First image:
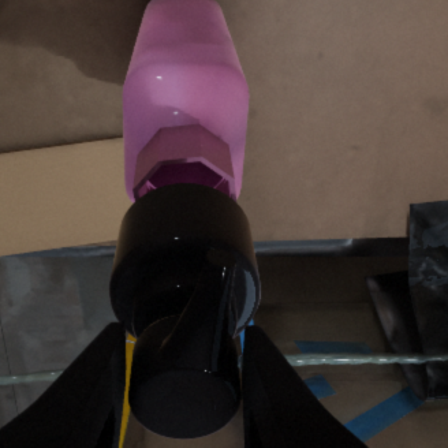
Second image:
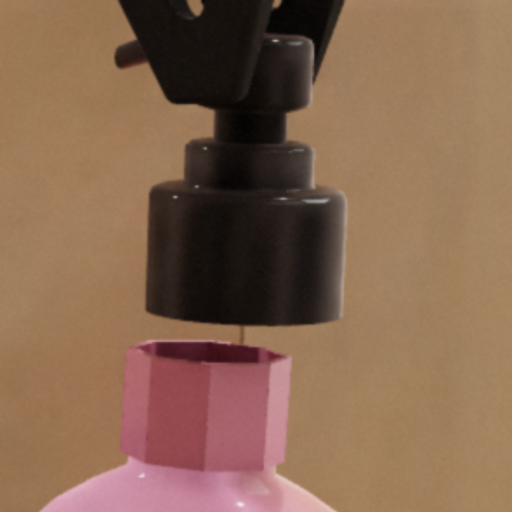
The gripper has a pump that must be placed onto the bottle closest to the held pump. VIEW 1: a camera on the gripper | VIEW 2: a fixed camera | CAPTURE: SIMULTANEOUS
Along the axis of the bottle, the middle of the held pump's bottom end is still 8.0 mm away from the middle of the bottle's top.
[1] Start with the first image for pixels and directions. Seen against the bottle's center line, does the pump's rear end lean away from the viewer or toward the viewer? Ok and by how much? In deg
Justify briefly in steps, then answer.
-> If it were straight, the pump would be seen about 39° from end-on
It's seen about 37° from end-on
Its rear end leans 39 - 37 = 2° toward the viewer, so its leading end points away from the viewer
Answer: toward, 2°

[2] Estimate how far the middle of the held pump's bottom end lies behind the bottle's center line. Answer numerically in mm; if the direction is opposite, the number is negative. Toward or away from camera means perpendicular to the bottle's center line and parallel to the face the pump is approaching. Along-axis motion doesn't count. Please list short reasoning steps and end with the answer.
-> The first image: leading end at (185, 239), bottle at (185, 202)
The second image: leading end at (243, 312), bottle at (208, 351)
Let g be the gap along the axis, d the offset away from the first image's camera, and s the offset to the right in the first image
s ≈ -0.2 mm
In the first image it looks 9.9 mm out along the axis: 0.57 g + 0.82 d = 9.9
In the second image it looks 7.4 mm out along the axis: 0.99 g - 0.07 d + 0.13 s = 7.4
Solving: g = 8.0 mm, d = 6.5 mm
Answer: +6.5
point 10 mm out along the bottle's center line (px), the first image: (186, 224)
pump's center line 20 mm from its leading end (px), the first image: (185, 293)
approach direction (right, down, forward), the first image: [-0.03, -0.44, 0.90]
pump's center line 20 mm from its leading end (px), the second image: (247, 200)
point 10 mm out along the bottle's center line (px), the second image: (212, 296)
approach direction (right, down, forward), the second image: [-0.06, 0.98, 0.17]
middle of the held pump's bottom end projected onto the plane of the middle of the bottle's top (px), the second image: (240, 356)
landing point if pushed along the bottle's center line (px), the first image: (185, 221)

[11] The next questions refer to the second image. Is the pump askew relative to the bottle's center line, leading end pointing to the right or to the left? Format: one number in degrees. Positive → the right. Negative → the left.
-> +1
